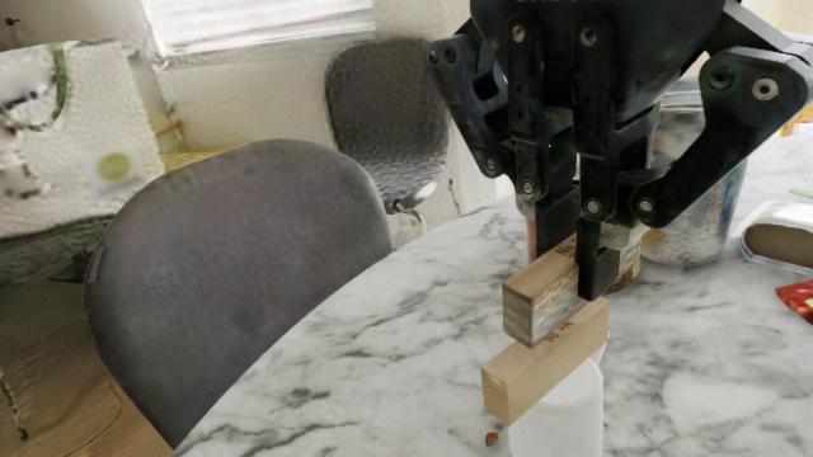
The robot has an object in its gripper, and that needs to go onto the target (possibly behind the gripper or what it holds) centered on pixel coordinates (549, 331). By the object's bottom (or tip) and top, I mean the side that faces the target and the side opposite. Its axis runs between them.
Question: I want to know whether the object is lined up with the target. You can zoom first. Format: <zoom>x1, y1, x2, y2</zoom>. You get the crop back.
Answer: <zoom>420, 90, 740, 410</zoom>
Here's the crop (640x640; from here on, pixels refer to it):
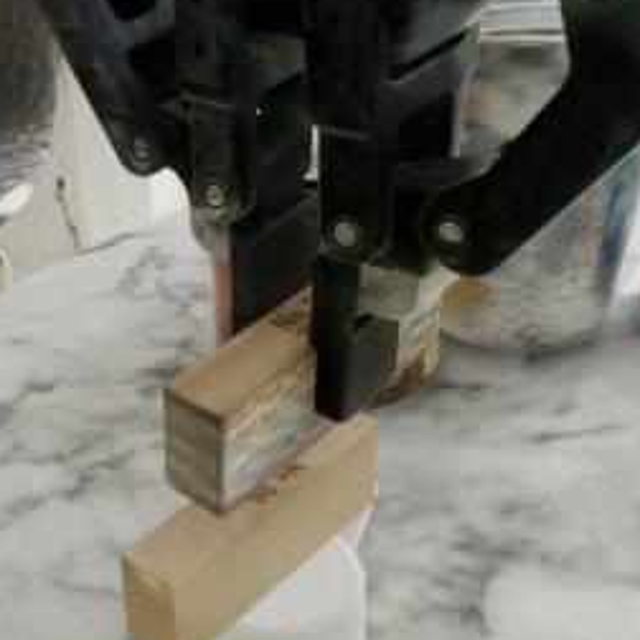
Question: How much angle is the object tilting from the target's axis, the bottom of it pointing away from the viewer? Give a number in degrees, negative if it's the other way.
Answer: +4
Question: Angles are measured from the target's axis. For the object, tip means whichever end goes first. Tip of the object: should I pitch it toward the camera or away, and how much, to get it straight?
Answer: Toward, 4°
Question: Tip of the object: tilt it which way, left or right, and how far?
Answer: 3° to the right
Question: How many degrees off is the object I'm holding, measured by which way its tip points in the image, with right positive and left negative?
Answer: -3°
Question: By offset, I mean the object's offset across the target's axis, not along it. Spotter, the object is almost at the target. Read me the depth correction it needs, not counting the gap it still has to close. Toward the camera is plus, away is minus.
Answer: -2.3 mm
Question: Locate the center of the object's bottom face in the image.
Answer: (307,411)
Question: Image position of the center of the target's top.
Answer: (257,483)
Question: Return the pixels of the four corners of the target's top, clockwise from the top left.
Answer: (115,554), (326,397), (383,420), (170,590)
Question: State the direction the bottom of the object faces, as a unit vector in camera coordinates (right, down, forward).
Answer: [0.11, 0.85, 0.51]
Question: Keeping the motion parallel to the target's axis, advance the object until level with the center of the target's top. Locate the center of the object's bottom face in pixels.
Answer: (307,492)
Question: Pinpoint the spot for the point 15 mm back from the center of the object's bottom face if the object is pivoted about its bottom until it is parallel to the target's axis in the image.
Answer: (307,350)
